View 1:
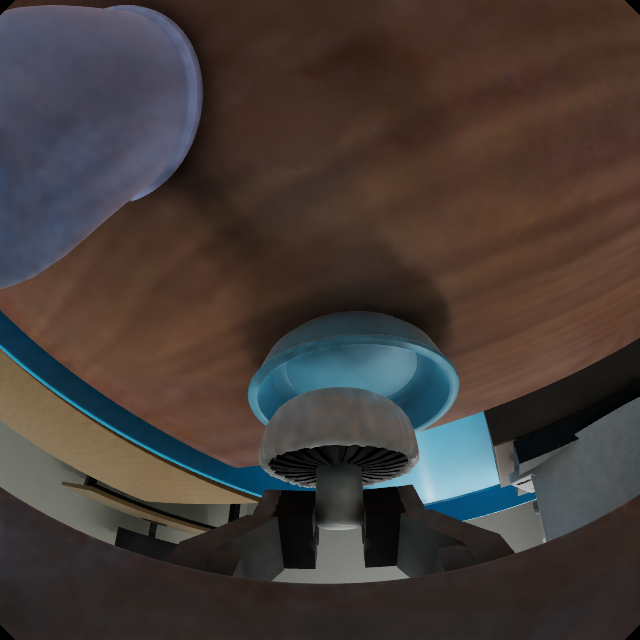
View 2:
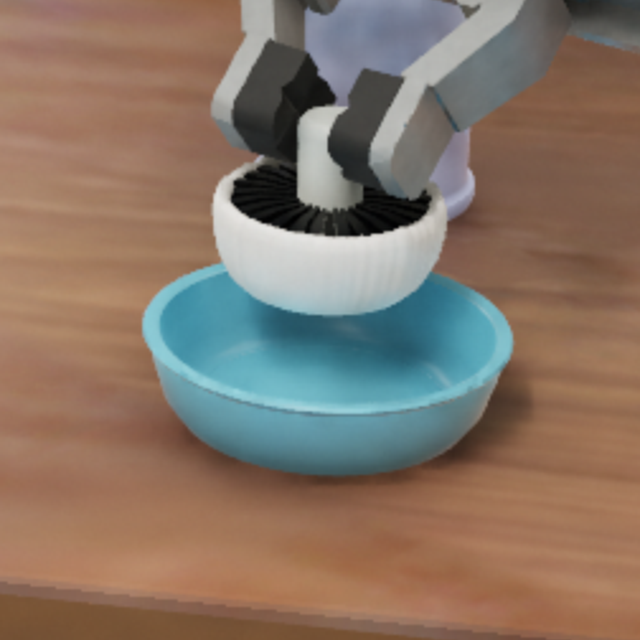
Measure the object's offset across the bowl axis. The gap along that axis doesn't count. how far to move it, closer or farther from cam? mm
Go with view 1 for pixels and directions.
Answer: farther, 7 mm
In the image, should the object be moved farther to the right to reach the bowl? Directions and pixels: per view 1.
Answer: Yes
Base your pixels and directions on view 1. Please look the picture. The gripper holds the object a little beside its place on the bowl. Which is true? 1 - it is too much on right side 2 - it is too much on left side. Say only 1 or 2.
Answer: 2
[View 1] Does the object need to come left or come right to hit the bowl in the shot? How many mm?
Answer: Right, 5 mm
